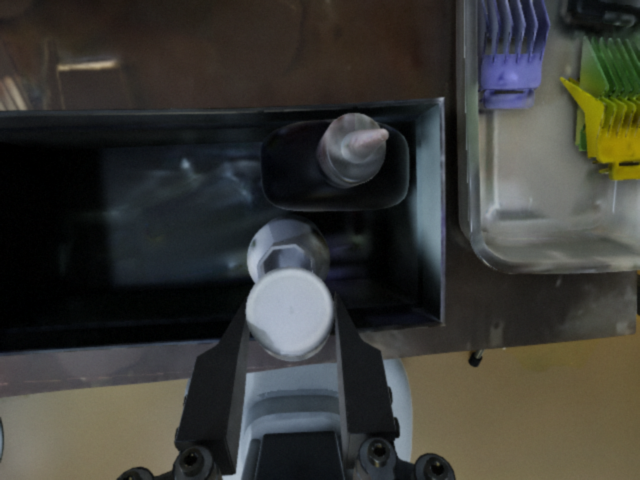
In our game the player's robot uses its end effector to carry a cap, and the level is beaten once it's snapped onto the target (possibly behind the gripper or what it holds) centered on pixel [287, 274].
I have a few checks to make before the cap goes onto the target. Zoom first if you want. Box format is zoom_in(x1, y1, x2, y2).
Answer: zoom_in(160, 200, 380, 420)
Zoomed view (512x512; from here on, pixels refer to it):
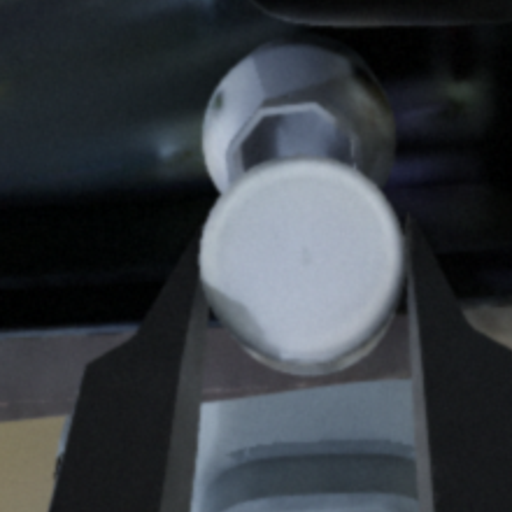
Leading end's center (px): (307, 277)
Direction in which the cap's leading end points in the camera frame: [-0.05, 0.36, 0.93]
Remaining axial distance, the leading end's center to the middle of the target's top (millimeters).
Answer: Hard to tell from nearly end-on: roughly 8 to 26 mm. A side view would help.
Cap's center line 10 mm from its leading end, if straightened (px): (307, 297)
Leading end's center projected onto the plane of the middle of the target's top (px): (309, 247)
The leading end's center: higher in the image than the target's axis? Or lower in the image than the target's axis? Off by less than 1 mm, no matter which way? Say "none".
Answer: Lower
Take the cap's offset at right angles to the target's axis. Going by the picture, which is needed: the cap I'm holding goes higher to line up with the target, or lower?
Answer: higher
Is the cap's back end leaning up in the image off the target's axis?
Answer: Yes
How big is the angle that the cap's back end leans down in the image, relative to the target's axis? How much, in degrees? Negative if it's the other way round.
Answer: -28
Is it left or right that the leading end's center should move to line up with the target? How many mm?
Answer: 2.3 mm left
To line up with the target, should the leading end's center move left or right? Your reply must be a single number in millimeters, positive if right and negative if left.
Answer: -2.3
